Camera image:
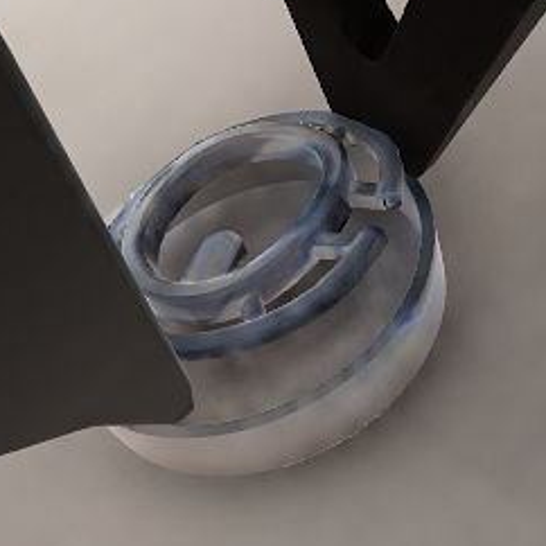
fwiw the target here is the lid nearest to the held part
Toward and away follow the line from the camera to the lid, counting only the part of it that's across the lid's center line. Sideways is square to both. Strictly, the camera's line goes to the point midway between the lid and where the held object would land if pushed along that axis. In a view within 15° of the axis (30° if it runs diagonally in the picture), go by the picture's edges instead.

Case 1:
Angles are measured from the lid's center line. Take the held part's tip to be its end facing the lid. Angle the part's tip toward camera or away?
away

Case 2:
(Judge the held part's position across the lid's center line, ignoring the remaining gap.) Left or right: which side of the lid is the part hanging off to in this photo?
right

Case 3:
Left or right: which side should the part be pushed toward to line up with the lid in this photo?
left

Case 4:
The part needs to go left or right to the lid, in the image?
Left

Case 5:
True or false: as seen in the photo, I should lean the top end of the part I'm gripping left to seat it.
False

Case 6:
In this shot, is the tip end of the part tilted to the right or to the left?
It's tilted to the right.
